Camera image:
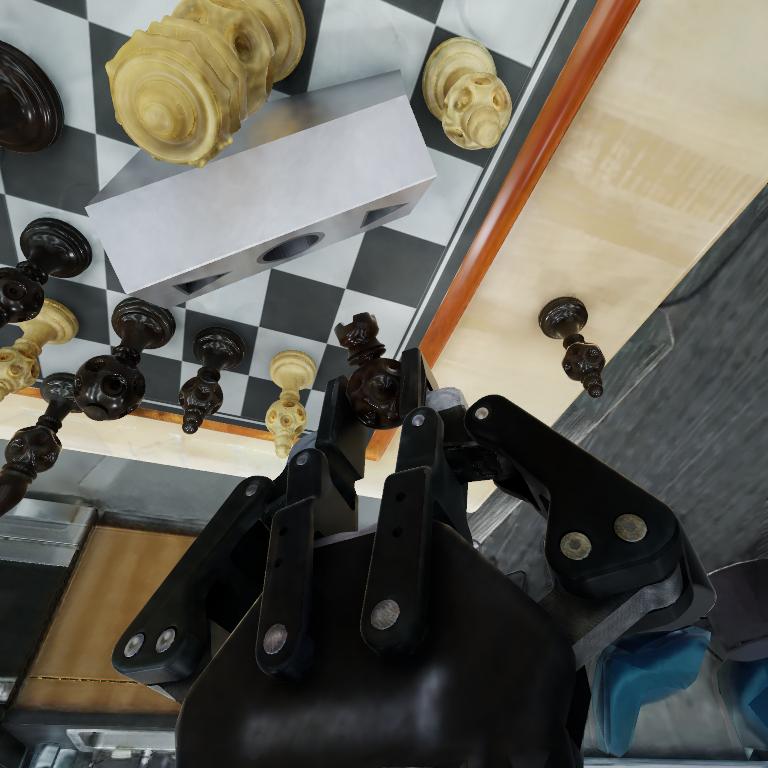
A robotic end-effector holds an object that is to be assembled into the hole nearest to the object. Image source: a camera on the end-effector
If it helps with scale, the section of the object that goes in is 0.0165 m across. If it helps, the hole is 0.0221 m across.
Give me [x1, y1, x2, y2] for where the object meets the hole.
[160, 150, 500, 490]
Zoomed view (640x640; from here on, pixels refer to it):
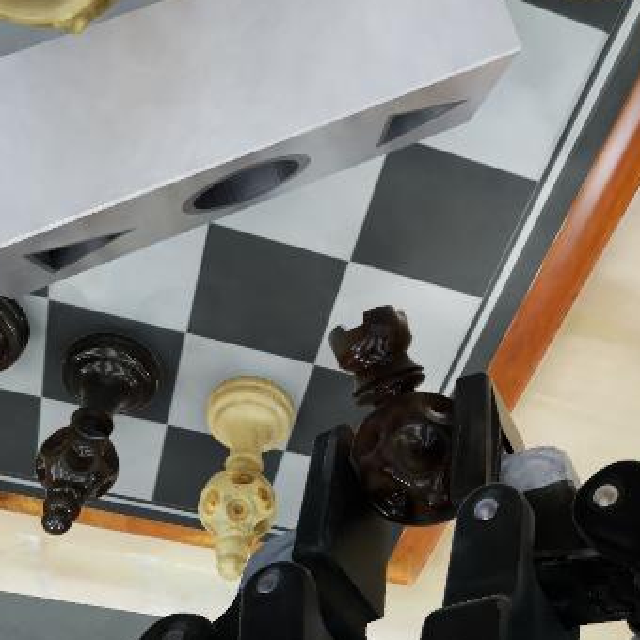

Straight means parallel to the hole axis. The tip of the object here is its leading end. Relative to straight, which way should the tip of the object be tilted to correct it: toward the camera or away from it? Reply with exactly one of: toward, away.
toward

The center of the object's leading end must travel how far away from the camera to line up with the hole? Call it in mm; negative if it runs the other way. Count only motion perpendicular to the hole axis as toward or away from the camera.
-2.6

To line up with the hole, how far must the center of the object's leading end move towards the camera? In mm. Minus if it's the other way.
2.6

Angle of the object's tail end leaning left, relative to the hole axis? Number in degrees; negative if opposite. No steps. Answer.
1.3

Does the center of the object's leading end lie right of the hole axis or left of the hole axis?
Right

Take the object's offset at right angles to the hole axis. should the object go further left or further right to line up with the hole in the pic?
further left

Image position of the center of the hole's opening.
[246, 185]

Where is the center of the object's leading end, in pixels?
[364, 322]

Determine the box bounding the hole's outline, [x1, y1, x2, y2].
[193, 160, 299, 209]

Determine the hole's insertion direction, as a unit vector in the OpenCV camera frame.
[-0.39, -0.92, -0.11]

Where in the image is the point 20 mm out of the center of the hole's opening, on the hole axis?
[288, 281]

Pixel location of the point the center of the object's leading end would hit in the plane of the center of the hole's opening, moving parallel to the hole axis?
[298, 167]

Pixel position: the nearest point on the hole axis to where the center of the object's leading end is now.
[314, 342]
